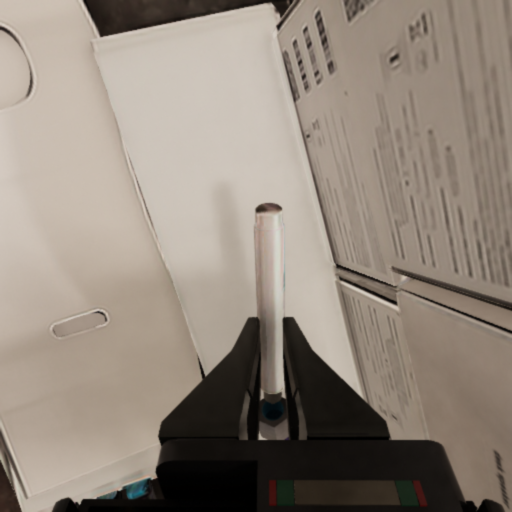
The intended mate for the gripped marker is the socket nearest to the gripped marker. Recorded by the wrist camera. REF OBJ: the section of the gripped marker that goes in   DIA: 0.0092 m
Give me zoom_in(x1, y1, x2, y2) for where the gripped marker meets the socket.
zoom_in(230, 330, 330, 430)
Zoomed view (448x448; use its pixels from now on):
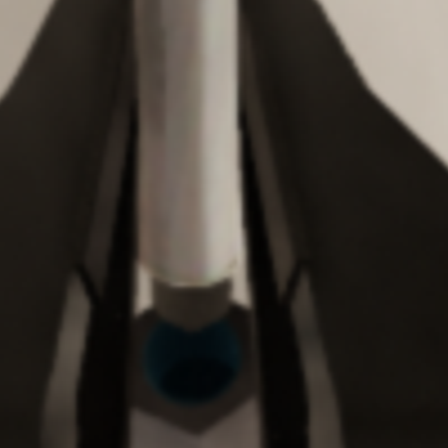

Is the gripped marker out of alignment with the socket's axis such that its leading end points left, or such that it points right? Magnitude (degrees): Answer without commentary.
left, 7°

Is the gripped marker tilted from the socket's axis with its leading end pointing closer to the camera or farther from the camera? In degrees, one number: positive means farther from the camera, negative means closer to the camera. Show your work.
If it were straight, the gripped marker would be seen about 28° from end-on
It's seen about 42° from end-on
Its rear end leans 42 - 28 = 14° farther from the camera, so its leading end points closer to the camera
Answer: -14

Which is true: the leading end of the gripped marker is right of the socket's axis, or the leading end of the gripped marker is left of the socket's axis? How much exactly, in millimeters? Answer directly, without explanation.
right, 0.6 mm

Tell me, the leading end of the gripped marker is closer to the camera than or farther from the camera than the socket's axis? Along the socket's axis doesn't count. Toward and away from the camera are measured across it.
farther

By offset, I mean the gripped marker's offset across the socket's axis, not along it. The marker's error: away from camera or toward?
Away from the camera.

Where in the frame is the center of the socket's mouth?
(192, 356)

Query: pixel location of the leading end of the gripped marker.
(192, 328)

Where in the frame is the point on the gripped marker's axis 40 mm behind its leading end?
(186, 53)

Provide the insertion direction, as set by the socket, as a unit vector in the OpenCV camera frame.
[0.12, 0.75, 0.65]

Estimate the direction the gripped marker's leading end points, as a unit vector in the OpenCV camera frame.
[0.04, 0.89, 0.45]

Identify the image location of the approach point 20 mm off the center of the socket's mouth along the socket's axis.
(174, 263)

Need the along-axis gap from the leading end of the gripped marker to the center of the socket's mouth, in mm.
0.6 mm

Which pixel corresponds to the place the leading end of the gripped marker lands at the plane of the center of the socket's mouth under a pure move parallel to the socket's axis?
(192, 330)
